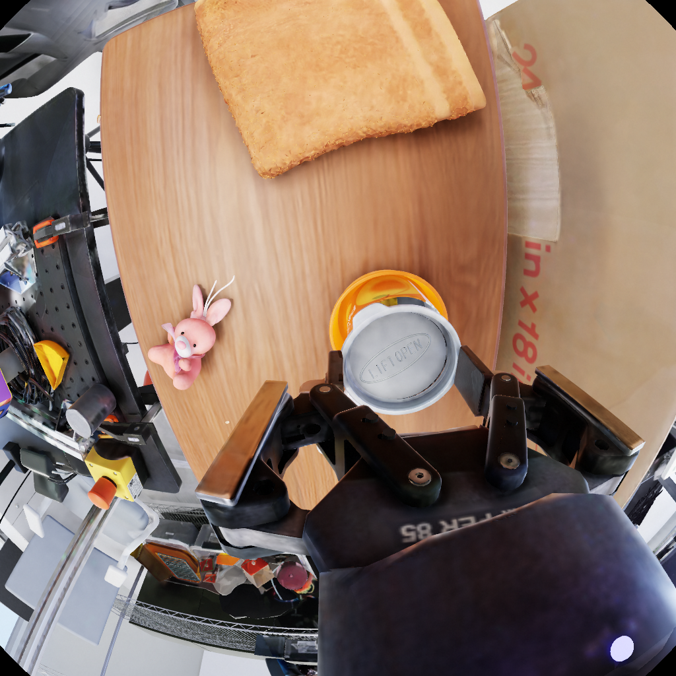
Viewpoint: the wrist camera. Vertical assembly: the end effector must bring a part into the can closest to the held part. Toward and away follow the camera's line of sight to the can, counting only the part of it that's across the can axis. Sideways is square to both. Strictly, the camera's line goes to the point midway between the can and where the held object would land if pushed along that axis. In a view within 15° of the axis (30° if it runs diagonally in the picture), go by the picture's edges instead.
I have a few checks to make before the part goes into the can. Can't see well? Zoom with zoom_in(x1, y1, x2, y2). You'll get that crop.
zoom_in(290, 270, 500, 480)
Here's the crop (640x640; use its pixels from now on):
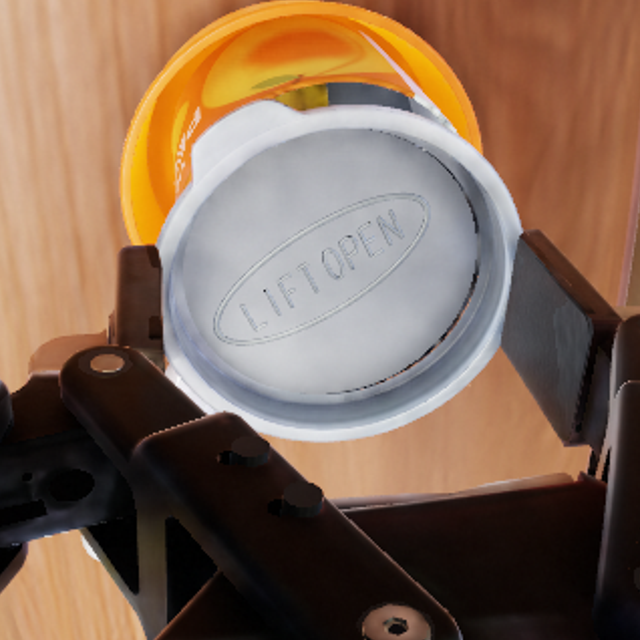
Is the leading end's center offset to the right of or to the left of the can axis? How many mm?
left, 3.0 mm
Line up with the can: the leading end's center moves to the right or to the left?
right
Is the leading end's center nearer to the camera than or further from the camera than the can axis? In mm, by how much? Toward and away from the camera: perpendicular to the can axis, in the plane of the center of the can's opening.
nearer, 5.9 mm
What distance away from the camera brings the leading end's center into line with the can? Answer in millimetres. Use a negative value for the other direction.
5.9
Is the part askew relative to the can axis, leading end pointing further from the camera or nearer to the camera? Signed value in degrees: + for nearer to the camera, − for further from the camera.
1
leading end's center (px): (333, 267)
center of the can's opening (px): (332, 223)
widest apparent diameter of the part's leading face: 331 px
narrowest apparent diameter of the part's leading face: 287 px
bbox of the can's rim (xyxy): [187, 82, 473, 349]
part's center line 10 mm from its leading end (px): (344, 294)
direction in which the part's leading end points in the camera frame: [-0.01, -0.42, 0.91]
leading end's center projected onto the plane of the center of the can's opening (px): (309, 205)
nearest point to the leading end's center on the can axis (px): (359, 286)
